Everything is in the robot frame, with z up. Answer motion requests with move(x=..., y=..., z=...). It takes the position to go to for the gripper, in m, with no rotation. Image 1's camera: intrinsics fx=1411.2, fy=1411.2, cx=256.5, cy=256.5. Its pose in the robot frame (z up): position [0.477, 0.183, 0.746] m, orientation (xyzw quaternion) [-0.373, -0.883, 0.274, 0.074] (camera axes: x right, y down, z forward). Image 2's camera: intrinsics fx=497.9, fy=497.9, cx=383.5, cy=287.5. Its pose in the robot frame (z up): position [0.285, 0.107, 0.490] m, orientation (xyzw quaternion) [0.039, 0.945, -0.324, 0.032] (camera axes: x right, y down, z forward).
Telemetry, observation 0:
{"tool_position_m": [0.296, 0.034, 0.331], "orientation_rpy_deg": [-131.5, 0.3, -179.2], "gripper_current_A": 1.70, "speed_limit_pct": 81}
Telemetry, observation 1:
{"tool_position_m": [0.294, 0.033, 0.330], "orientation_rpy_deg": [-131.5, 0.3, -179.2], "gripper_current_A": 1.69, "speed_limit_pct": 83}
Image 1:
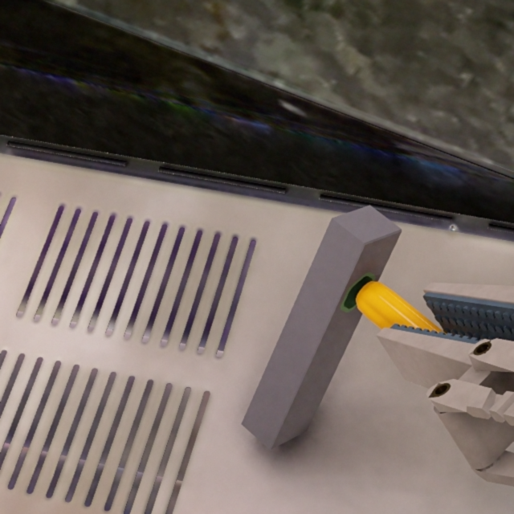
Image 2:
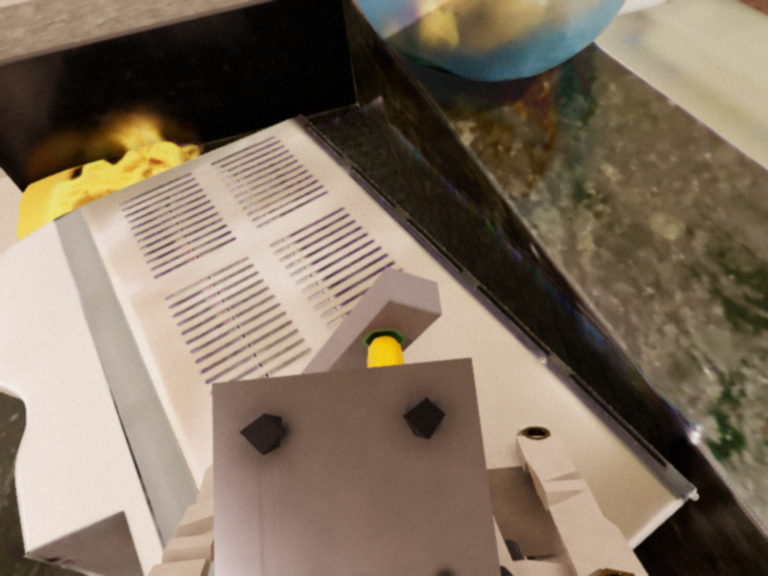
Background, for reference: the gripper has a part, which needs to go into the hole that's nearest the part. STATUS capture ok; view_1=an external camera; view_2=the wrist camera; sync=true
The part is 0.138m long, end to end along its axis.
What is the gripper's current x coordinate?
0.294
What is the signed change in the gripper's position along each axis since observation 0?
[-0.002, -0.001, -0.001]
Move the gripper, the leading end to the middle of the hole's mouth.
move(x=0.294, y=0.031, z=0.326)
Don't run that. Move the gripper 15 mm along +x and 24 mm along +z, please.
move(x=0.309, y=0.033, z=0.354)
